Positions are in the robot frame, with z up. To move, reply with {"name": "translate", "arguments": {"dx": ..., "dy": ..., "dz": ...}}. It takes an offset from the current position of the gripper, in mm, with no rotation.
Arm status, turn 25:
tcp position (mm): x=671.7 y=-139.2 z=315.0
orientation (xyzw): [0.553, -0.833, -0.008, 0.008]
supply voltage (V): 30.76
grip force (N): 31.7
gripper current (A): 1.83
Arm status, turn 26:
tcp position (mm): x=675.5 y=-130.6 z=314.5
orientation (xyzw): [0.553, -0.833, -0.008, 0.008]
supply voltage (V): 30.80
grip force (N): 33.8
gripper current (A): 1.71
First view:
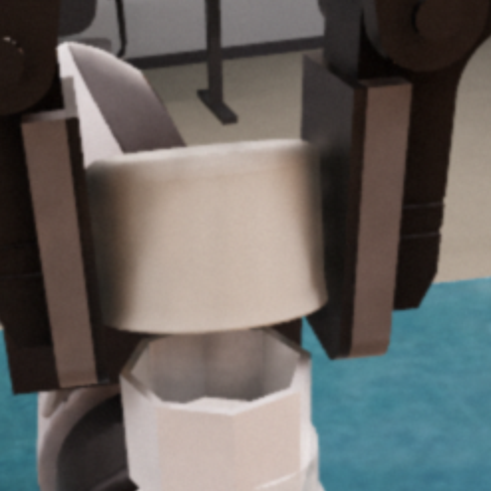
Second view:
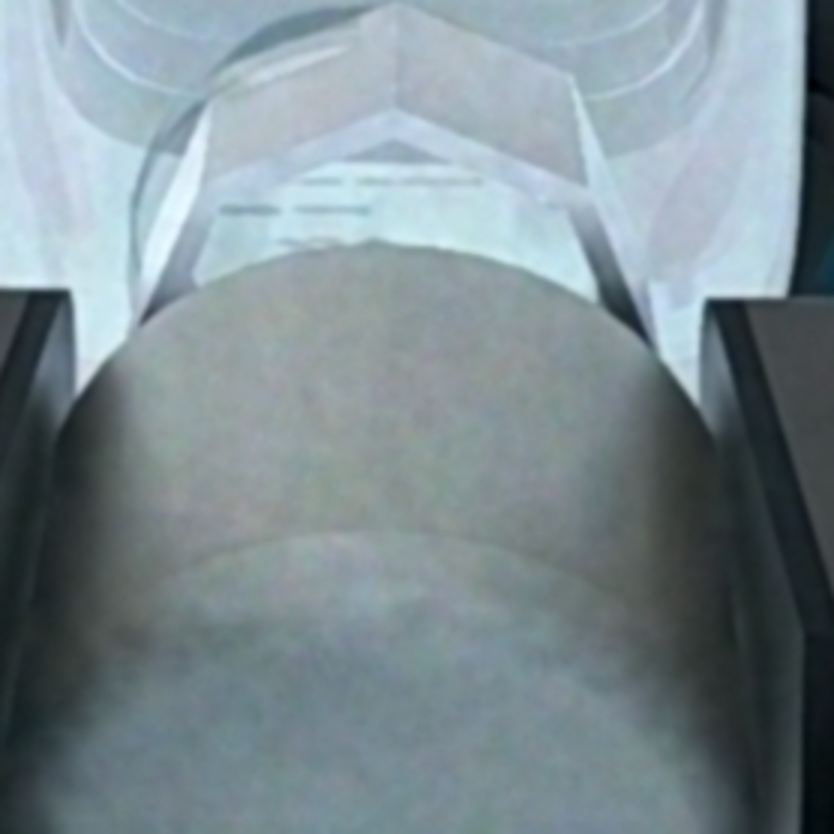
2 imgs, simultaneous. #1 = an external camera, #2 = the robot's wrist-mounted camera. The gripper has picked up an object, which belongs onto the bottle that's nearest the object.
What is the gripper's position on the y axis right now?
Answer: -130.6 mm
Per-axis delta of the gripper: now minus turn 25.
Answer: x=3.8 y=8.6 z=-0.5
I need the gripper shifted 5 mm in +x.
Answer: {"name": "translate", "arguments": {"dx": 5.0, "dy": 0.0, "dz": 0.0}}
